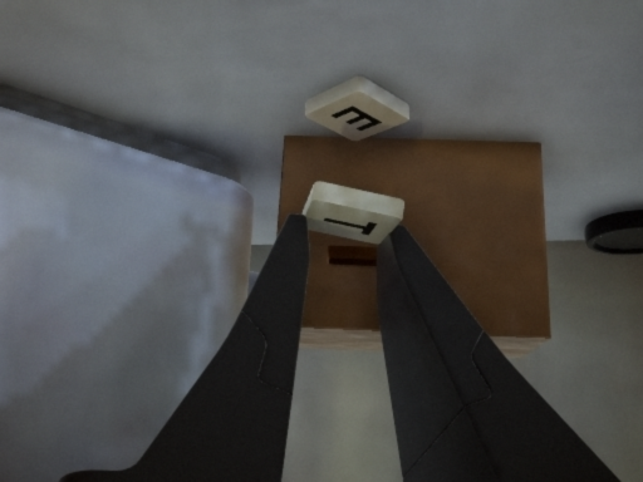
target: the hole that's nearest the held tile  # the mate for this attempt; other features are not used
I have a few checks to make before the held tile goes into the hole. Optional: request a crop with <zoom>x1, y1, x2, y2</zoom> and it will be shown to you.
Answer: <zoom>260, 160, 440, 340</zoom>
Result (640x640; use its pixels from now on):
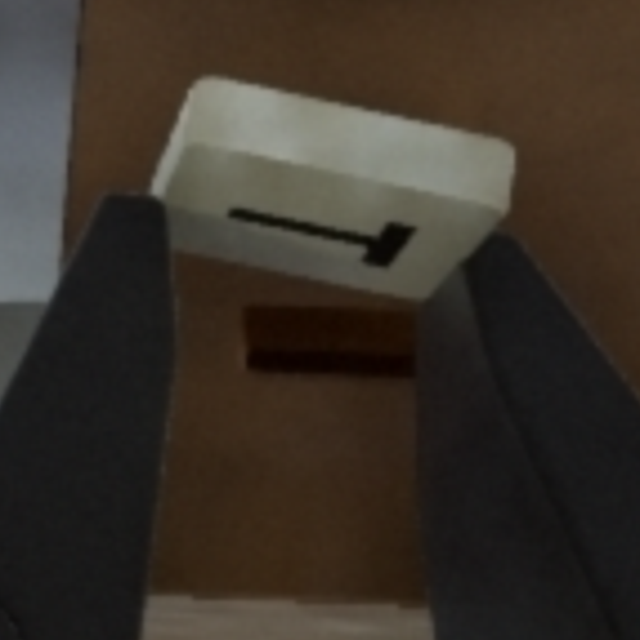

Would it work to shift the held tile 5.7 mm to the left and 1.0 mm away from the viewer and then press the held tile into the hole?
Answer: Not yet. That move goes the wrong way. Swing the held tile's rear end 11.7 deg to the left, pivoting on its leading end. Roll it 6.5 deg anticlockwise, as seen from its rear end. Shift the held tile 5.7 mm to the right and 1.0 mm away from the viewer. Then guide it straight in.

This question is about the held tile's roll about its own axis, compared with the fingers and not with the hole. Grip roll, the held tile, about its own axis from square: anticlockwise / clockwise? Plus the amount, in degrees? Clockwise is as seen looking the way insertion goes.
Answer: Clockwise, 6.8 deg

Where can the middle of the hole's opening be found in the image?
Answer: (373, 342)

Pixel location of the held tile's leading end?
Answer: (291, 243)

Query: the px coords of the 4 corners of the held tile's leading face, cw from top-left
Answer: (151, 180), (440, 242), (431, 307), (138, 245)

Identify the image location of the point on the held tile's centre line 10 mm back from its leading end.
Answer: (322, 193)

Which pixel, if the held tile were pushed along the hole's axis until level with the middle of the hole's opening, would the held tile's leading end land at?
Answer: (296, 354)

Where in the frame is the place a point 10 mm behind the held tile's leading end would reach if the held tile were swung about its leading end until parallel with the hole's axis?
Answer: (288, 189)
